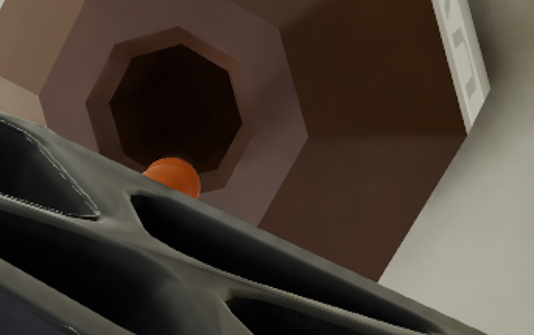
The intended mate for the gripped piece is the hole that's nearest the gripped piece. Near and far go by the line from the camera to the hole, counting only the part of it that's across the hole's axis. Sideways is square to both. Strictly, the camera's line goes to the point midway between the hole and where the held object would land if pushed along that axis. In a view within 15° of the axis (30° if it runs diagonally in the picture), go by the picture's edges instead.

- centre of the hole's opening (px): (169, 115)
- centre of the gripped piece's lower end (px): (179, 181)
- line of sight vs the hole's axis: 19 deg
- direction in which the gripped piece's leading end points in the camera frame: [0.28, -0.16, 0.95]
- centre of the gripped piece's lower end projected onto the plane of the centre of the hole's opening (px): (196, 169)
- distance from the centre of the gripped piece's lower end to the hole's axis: 5.1 mm
